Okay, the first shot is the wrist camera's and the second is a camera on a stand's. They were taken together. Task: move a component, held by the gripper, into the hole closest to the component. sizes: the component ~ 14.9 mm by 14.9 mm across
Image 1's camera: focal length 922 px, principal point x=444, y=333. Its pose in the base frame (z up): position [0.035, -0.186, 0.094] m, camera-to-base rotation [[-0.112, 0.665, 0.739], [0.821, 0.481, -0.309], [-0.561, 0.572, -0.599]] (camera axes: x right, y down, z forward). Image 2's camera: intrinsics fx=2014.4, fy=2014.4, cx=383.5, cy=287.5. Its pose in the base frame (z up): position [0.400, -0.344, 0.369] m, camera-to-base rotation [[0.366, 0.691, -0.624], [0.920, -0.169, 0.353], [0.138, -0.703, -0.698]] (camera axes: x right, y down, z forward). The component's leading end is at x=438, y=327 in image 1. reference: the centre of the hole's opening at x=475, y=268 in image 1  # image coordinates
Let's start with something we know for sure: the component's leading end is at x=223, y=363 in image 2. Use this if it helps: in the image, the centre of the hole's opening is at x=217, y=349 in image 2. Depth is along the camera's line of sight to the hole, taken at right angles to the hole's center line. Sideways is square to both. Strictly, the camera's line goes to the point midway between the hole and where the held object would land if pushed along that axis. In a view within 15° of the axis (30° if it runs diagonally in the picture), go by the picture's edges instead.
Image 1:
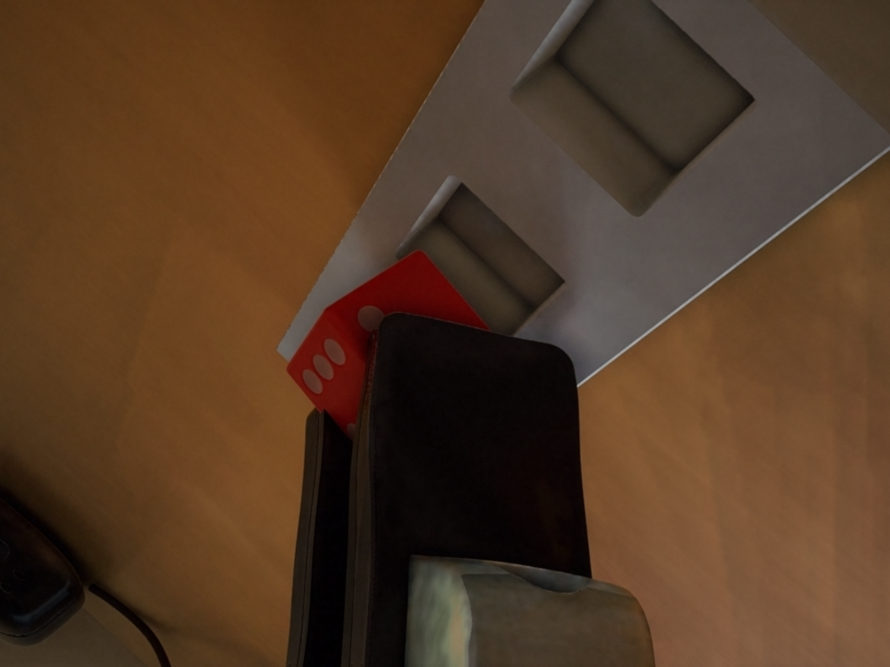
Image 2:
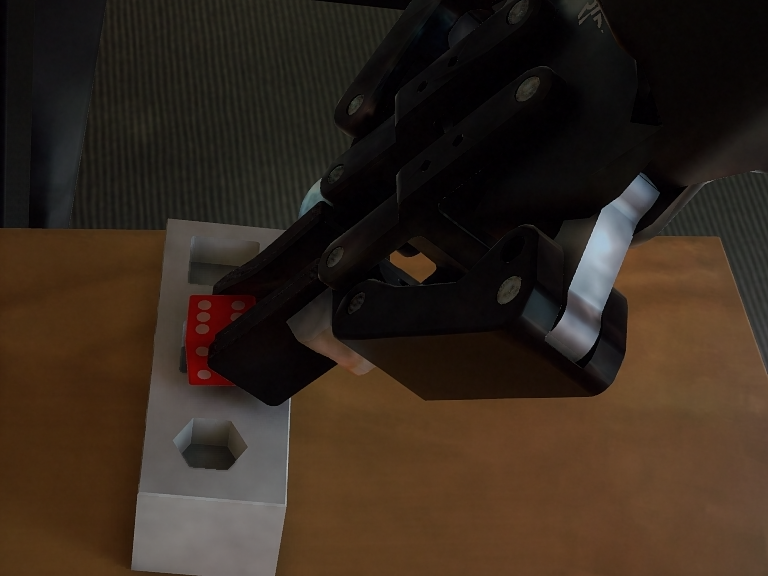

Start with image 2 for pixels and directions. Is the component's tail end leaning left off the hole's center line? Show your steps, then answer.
Leading end at x=223, y=363
10 mm back along its center line: x=221, y=332
If it were straight, that would be at x=226, y=332
The difference has a component of 5.6 px left
At about 4.47 px/mm, that's 5.6 / 4.47 = 1.3 mm
Its tail end leans asin(1.3 / 10) = 7° that way, so its leading end points right
Final answer: yes
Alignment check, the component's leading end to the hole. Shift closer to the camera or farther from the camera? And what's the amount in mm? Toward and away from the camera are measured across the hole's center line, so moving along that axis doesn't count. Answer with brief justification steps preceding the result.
Image 2: leading end at x=223, y=363, hole at x=217, y=349
Image 1: leading end at x=438, y=327, hole at x=475, y=268
Let g be the gap along the axis, d the offset away from image 2's camera, and s the offset to the right in image 2
s ≈ 1.7 mm
In image 2 it looks -3.0 mm out along the axis: 0.69 g + 0.73 d = -3.0
In image 1 it looks 7.7 mm out along the axis: 0.76 g - 0.66 d - 0.01 s = 7.7
Solving: g = 3.6 mm, d = -7.5 mm
Final answer: farther, 7.5 mm
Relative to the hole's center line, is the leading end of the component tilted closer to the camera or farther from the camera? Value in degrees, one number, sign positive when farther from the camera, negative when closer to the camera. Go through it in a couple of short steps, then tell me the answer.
If it were straight, the component would be seen about 43° from end-on
It's seen about 44° from end-on
Its tail end leans 44 - 43 = 1° farther from the camera, so its leading end points closer to the camera
Final answer: -1
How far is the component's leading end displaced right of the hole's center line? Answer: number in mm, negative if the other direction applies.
+1.7
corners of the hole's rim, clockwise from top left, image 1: x=451, y=171, x=569, y=284, x=495, y=353, x=392, y=255
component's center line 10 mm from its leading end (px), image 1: x=377, y=371
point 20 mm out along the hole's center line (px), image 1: x=363, y=378
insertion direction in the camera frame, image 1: [0.56, -0.57, 0.60]
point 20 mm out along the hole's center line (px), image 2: x=224, y=288
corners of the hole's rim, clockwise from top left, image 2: x=183, y=319, x=255, y=326, x=252, y=378, x=178, y=372
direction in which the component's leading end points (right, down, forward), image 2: [-0.01, 0.71, 0.70]
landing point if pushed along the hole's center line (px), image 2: x=222, y=373
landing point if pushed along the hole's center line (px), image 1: x=455, y=309
